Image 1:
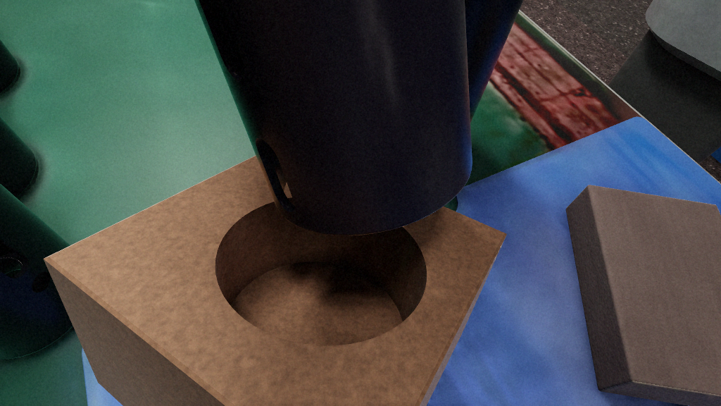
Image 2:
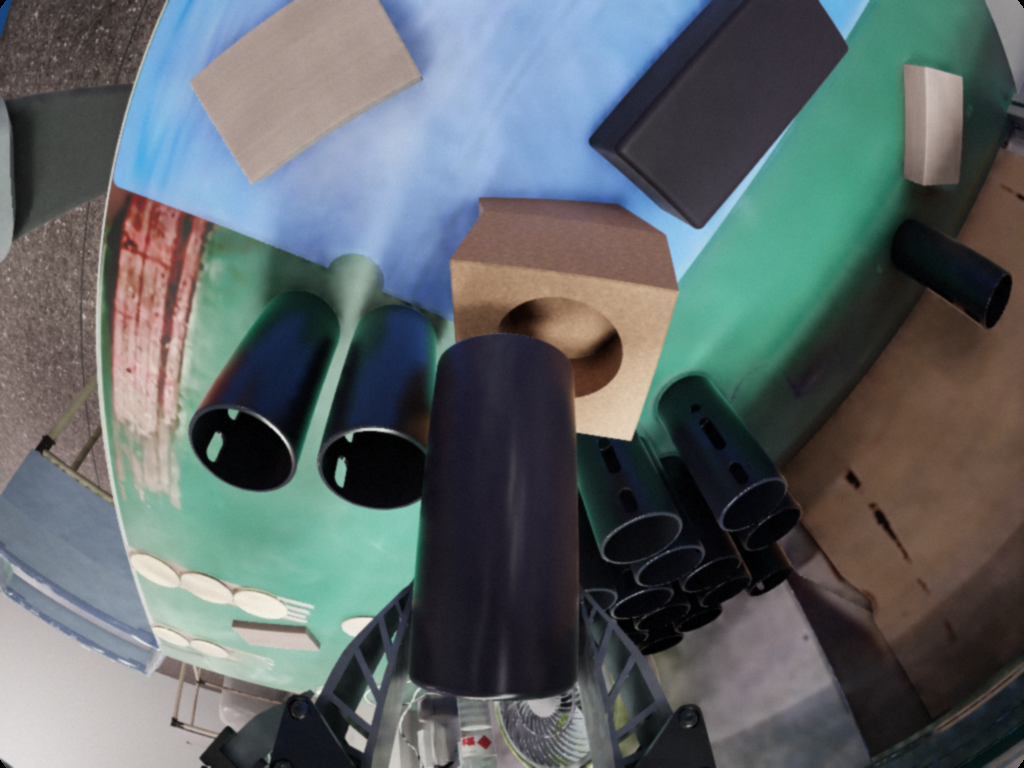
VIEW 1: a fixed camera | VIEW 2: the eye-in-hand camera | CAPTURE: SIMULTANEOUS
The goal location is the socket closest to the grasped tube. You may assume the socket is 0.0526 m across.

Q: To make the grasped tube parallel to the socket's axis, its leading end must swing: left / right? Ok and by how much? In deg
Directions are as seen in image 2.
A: 12° right
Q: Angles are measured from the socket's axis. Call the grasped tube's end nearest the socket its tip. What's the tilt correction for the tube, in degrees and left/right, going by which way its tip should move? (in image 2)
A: 12° right
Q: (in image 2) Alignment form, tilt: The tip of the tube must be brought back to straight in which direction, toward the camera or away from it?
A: The tip must be brought back 15° away from the camera.
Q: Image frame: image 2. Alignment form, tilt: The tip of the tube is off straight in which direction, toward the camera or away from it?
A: The tip is off straight by 15° toward the camera.
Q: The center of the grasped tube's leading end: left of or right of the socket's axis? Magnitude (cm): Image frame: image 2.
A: 1.8 cm left
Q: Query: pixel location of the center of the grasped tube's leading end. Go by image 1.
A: [370, 173]
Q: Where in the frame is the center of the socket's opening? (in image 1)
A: [324, 255]
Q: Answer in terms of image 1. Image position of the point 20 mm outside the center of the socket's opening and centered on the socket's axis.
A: [332, 190]
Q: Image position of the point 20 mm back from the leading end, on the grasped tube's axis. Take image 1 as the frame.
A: [355, 101]
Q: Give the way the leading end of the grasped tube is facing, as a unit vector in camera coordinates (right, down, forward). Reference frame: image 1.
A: [0.20, 0.80, 0.56]
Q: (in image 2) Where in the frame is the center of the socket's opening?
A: [557, 352]
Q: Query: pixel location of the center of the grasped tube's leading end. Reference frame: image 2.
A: [505, 372]
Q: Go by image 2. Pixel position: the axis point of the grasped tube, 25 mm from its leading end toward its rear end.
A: [502, 432]
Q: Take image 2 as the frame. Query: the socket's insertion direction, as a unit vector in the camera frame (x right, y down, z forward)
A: [0.20, -0.68, 0.71]
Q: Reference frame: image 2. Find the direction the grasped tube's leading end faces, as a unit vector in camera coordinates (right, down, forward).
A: [0.03, -0.87, 0.49]
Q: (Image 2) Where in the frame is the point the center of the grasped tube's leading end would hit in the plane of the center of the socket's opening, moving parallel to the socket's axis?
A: [513, 345]
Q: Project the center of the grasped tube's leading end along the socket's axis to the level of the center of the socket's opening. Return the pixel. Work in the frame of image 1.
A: [362, 221]
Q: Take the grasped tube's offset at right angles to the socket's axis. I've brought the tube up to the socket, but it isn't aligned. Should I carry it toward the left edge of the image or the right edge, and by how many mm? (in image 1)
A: The left edge, 9 mm
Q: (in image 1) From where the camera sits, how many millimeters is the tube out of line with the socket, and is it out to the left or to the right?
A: 9 mm, to the right
